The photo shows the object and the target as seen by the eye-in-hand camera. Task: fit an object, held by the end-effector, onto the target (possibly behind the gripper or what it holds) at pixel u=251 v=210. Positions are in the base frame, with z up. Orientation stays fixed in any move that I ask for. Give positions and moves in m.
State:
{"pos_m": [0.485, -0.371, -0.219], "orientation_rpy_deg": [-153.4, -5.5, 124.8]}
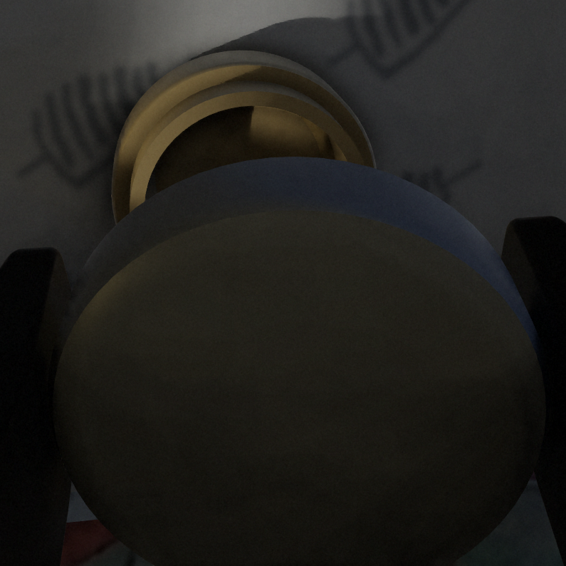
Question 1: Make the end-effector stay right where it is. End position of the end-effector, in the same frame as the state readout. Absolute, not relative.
[0.485, -0.371, -0.219]
